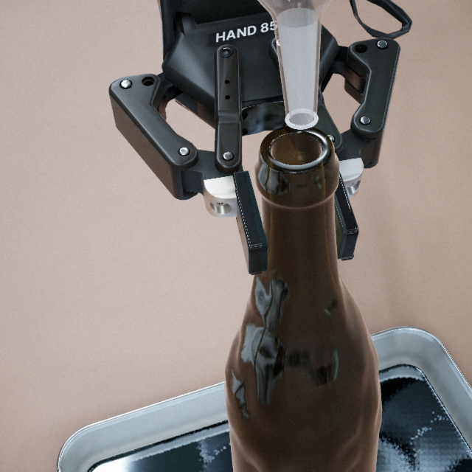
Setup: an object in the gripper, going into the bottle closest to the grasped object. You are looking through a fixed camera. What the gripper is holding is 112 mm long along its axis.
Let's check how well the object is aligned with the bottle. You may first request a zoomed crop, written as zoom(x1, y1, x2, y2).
zoom(170, 20, 380, 230)
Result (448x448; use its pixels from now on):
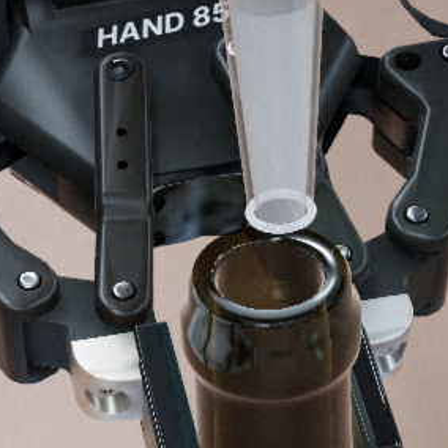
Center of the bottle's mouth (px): [269, 272]
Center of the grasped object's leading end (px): [280, 215]
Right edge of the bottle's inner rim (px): [325, 271]
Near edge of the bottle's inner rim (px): [269, 308]
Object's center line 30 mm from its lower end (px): [274, 64]
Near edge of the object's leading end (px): [281, 235]
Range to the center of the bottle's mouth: 35.9 cm
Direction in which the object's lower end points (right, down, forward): [0.08, 0.75, 0.66]
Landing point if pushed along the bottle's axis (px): [281, 271]
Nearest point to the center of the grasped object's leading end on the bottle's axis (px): [268, 216]
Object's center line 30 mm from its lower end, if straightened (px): [279, 70]
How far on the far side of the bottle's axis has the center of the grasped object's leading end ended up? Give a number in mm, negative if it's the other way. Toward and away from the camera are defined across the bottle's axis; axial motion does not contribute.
0.2
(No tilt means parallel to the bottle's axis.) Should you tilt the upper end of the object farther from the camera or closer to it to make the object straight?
closer
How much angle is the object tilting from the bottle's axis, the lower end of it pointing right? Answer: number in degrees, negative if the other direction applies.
1
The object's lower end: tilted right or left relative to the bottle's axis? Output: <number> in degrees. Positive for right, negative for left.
1
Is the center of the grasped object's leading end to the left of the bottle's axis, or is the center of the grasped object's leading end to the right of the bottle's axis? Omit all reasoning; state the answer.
Right
